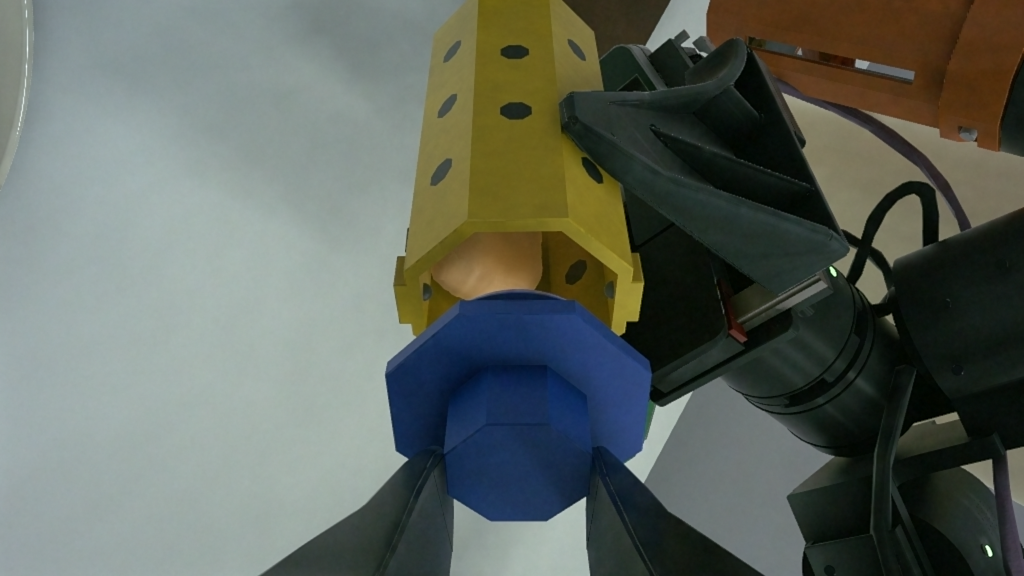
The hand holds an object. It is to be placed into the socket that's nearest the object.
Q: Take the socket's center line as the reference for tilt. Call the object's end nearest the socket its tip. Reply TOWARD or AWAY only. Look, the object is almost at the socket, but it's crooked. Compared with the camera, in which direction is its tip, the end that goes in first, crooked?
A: AWAY

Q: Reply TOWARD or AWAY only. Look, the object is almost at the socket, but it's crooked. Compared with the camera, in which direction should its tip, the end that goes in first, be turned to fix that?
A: TOWARD

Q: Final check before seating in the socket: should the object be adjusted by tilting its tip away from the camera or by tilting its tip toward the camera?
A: It should be adjusted by tilting its tip 9° toward the camera.
